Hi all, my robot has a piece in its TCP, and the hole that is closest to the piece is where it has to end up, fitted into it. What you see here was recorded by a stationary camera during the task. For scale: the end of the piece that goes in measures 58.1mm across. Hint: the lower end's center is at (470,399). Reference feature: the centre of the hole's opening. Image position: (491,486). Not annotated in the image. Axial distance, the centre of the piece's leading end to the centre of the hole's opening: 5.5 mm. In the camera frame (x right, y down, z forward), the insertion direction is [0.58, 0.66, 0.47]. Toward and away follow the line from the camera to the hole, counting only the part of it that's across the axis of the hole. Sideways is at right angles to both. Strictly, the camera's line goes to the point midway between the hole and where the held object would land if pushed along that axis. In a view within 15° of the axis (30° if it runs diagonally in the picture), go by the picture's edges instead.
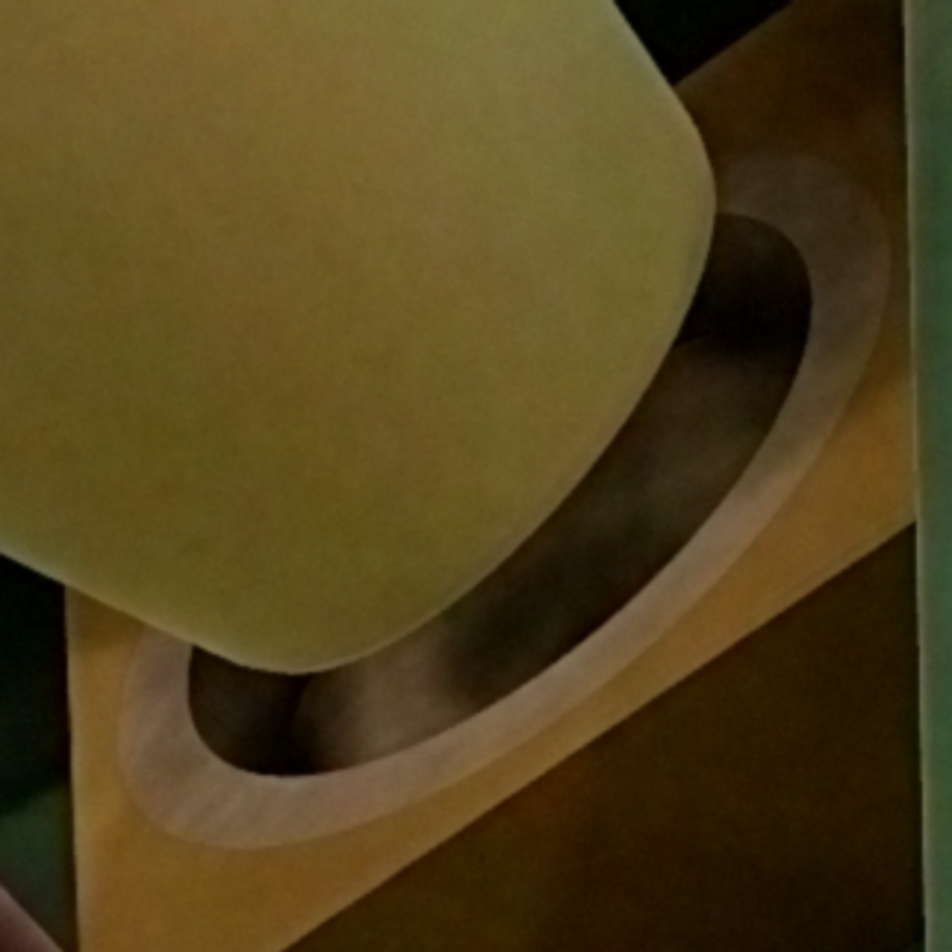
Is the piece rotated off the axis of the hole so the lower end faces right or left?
right

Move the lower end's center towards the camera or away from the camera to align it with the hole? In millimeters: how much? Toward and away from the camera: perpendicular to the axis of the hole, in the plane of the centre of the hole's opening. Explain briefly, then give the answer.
Lower end at (470,399), hole at (491,486)
Gap along the axis ≈ 5.5 mm
Pushed straight in, it lands at (512,449)
Its miss has a component of 13.6 px away from the camera
Scale that way ≈ 5.59 px/mm
Offset = 13.6 / 5.59 = 2.4 mm
=> 2.4 mm towards

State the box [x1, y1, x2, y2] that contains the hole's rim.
[187, 214, 809, 777]

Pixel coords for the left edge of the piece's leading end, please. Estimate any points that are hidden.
(242,655)

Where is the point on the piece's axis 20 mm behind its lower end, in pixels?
(283,239)

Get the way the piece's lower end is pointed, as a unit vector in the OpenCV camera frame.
[0.69, 0.57, 0.45]

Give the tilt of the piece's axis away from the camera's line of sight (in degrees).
66

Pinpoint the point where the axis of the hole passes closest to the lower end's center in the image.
(448,436)
